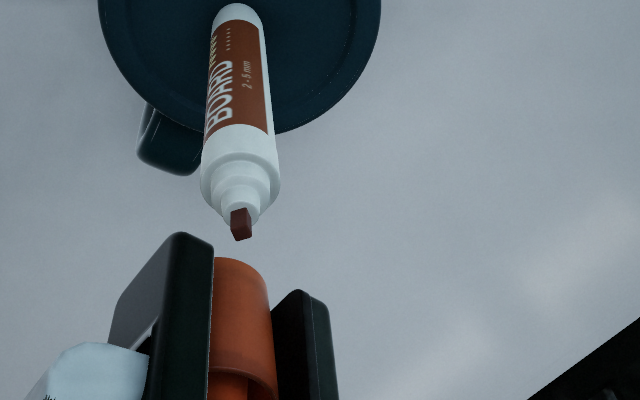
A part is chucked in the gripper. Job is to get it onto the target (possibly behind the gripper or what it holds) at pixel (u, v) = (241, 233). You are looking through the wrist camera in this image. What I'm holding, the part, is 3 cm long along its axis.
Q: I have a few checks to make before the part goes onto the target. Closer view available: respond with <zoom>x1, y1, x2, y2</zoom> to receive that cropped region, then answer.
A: <zoom>70, 100, 370, 400</zoom>
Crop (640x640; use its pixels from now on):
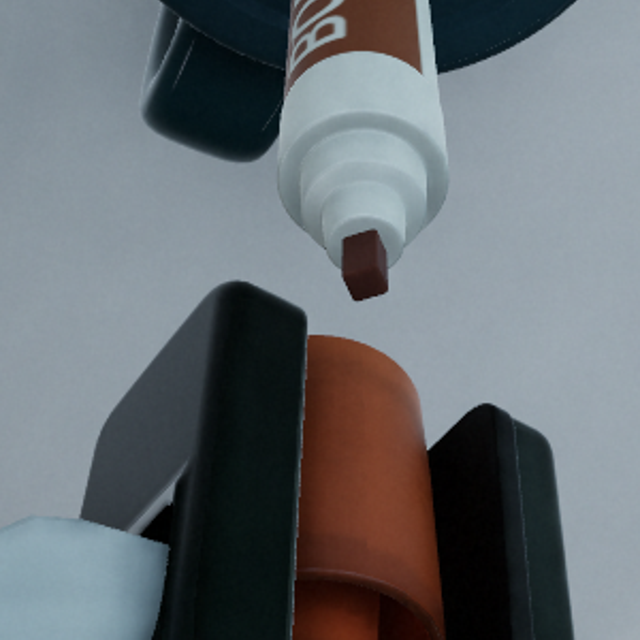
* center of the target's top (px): [365, 285]
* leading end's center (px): [315, 414]
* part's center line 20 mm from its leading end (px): [310, 599]
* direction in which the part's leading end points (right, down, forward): [-0.11, -0.57, 0.81]
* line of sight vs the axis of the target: 39°
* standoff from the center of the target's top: 15 mm
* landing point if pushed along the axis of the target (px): [318, 300]
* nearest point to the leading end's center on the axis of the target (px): [367, 398]
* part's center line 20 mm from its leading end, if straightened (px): [310, 601]
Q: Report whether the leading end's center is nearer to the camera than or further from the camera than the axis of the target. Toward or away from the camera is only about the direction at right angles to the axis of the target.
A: further
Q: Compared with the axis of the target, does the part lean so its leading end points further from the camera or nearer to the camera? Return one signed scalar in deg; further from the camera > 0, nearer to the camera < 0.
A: 1
